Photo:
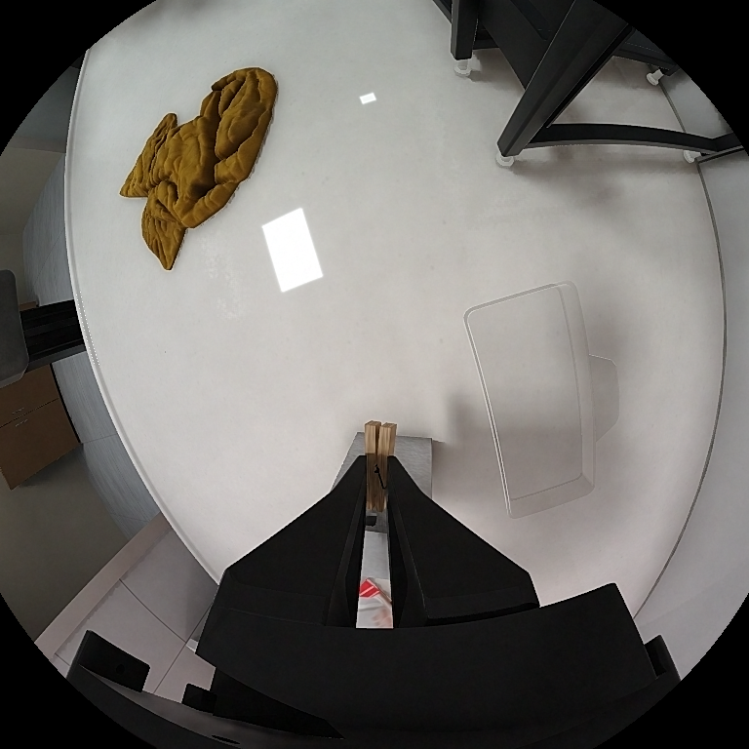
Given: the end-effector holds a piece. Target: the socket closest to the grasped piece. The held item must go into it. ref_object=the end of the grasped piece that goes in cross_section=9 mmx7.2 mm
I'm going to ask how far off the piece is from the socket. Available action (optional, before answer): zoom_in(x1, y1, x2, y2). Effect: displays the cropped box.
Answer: zoom_in(310, 440, 420, 550)
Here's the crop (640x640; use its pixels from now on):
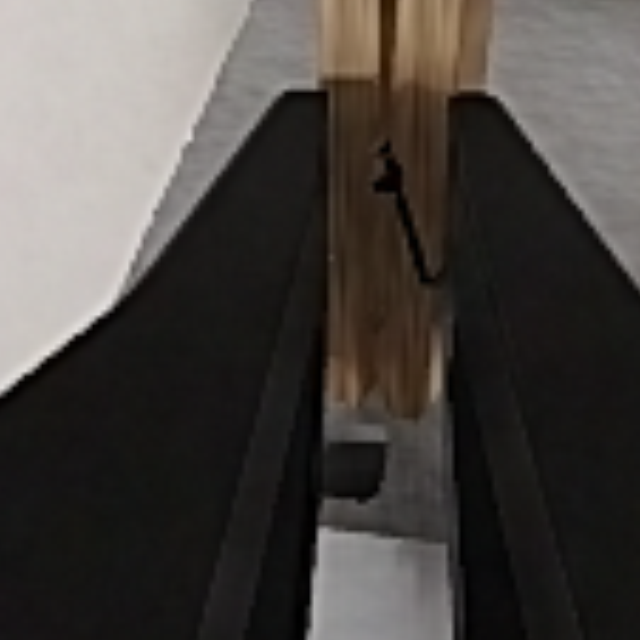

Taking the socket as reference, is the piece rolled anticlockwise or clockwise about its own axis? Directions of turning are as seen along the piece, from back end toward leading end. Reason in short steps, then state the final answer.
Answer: Across its leading end, its midline runs from [338, 380] to [442, 404]
Matched to the socket, that would run from [334, 386] to [445, 398]
So it's rolled about 14° clockwise
Final answer: Clockwise

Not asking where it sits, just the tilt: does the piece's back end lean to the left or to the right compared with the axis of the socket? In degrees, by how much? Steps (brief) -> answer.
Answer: Leading end at [389, 392]
20 mm back along its center line: [401, 142]
If it were straight, that would be at [395, 171]
The difference has a component of 6.7 px to the right
At about 15.11 px/mm, that's 6.7 / 15.11 = 0.4 mm
Its back end leans asin(0.4 / 20) = 1° that way, so its leading end points to the left
Final answer: Right, 1 degree

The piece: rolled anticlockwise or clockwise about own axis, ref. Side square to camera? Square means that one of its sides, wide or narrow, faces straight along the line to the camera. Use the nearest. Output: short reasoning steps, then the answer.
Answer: Across its leading end, its midline runs from [338, 380] to [442, 404]
Square to the camera, that would run from [333, 389] to [445, 394]
So it's rolled about 21° clockwise
Final answer: Clockwise

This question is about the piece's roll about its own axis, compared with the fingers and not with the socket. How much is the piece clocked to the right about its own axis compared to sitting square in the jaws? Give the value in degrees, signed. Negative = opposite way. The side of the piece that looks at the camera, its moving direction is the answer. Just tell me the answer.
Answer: -22

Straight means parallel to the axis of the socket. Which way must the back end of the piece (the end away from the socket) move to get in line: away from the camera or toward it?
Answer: Toward it

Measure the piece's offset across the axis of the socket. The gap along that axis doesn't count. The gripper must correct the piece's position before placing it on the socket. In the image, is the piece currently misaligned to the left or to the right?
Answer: To the right

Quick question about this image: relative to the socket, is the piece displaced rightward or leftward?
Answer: It's displaced rightward.
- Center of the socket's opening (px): [319, 457]
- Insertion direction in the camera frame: [-0.01, 0.95, 0.30]
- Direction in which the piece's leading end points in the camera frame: [-0.04, 0.99, 0.11]
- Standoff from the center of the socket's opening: 6.6 mm
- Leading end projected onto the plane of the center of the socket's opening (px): [388, 455]
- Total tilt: 12 degrees
